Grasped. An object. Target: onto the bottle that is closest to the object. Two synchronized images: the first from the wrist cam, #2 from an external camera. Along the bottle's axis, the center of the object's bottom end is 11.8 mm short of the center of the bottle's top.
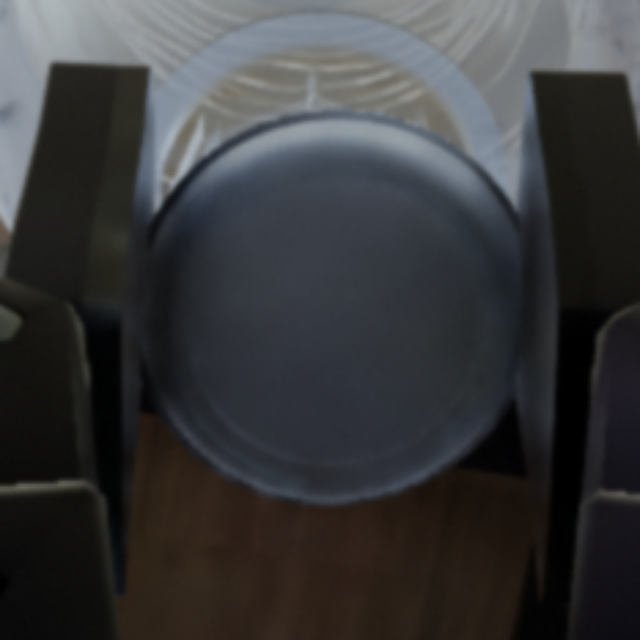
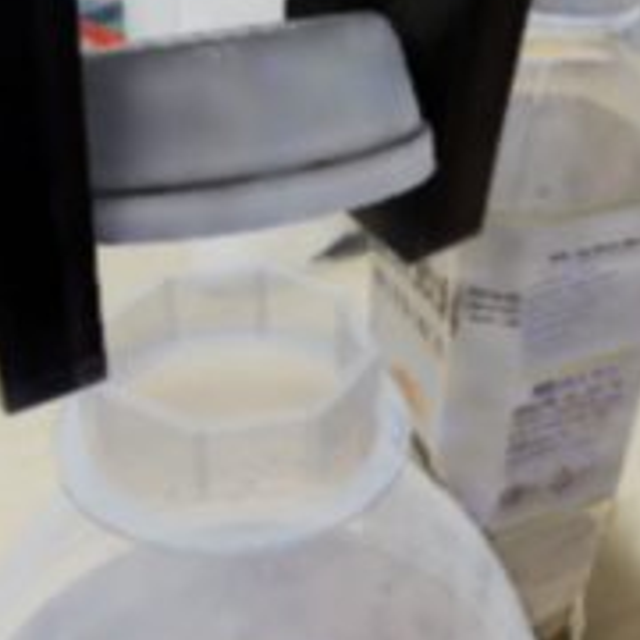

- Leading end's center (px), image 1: (336, 301)
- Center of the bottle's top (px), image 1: (313, 244)
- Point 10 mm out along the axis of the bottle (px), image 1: (315, 291)
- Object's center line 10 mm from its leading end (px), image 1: (339, 313)
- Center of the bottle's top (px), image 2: (233, 335)
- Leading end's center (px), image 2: (244, 199)
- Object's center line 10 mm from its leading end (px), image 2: (216, 61)
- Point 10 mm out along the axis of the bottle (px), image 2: (227, 226)
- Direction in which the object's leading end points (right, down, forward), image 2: [0.14, 0.91, 0.39]
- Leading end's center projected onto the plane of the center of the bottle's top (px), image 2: (250, 329)
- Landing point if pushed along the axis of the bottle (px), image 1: (332, 245)

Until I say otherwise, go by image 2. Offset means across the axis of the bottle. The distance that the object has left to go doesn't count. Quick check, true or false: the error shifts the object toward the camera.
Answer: False

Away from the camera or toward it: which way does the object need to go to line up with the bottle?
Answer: toward

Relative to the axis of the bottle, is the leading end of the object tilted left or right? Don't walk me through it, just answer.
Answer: Right

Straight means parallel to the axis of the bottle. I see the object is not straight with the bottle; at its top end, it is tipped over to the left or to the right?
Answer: It is tipped to the left.

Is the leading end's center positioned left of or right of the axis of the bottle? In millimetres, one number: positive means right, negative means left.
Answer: 1.4

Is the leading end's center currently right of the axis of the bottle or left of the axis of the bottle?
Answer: Right

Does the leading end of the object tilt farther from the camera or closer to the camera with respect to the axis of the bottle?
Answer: Closer

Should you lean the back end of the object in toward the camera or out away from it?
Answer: toward
